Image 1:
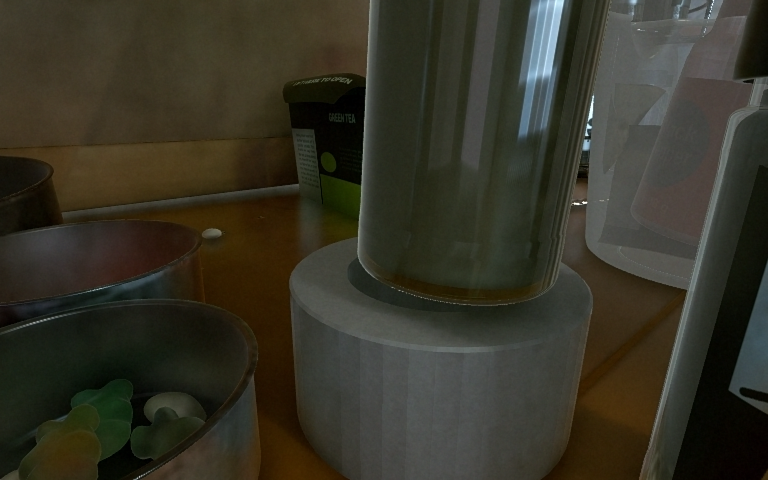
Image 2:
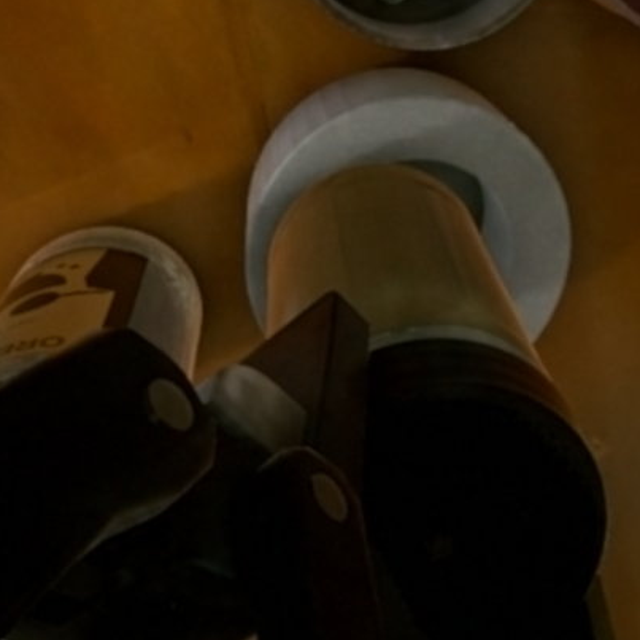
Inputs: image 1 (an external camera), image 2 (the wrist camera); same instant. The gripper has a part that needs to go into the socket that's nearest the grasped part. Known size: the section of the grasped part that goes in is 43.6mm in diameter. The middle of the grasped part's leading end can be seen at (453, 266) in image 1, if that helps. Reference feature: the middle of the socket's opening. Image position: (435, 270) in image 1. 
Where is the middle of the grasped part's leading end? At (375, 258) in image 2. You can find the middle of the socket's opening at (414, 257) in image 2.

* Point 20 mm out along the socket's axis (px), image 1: (439, 191)
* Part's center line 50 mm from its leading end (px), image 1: (482, 21)
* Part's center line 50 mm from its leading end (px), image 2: (402, 383)
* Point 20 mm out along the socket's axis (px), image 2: (429, 293)
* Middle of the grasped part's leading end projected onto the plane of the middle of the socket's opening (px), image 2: (372, 250)
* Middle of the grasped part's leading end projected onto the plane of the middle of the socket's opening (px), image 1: (452, 285)

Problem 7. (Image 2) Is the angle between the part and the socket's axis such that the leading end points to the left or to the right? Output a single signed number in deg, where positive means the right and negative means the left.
2

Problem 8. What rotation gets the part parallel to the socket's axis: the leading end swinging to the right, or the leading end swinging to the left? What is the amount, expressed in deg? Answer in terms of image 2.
Left, 2°

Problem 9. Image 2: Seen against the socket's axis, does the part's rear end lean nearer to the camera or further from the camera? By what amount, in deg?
Further, 2°

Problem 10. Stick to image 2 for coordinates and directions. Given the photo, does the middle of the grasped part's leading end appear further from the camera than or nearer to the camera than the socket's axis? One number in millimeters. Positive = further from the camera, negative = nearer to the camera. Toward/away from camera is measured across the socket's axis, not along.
-5
